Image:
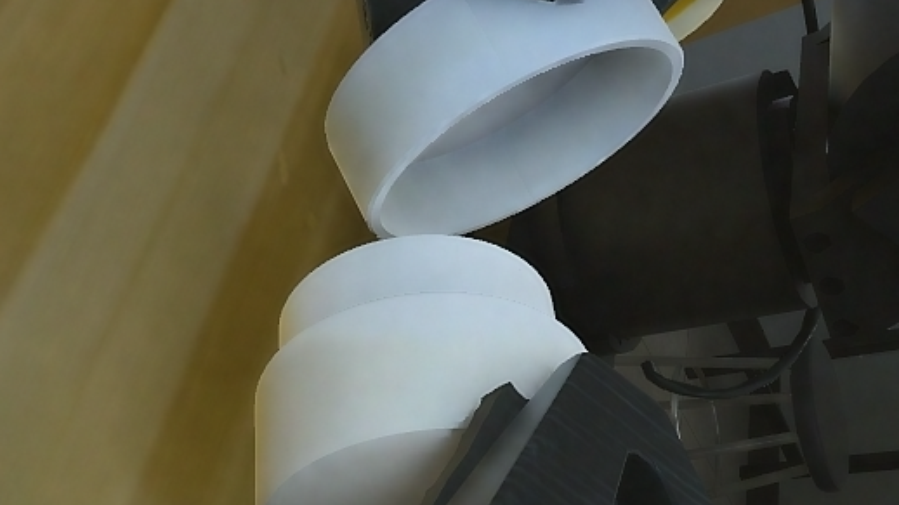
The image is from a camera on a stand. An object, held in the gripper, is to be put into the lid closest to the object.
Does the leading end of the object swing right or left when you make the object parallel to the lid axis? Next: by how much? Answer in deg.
left, 14°
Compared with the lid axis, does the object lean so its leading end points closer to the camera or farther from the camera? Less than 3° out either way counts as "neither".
farther
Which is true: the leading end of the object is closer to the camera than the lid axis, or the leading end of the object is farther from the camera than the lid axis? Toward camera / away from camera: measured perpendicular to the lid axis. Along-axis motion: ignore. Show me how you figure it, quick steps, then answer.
Leading end at (414,327), lid at (524,151)
Gap along the axis ≈ 8.1 mm
Pushed straight in, it lands at (382,262)
Its miss has a component of 30.2 px farther from the camera
Scale that way ≈ 3.19 px/mm
Offset = 30.2 / 3.19 = 9.5 mm
Answer: farther
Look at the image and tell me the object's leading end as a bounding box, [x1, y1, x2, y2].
[279, 234, 551, 404]
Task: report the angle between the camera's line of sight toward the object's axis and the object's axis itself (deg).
52°
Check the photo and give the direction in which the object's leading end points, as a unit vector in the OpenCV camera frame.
[-0.02, -0.80, 0.61]
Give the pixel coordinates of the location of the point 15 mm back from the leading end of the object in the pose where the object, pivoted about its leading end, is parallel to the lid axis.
(478,454)
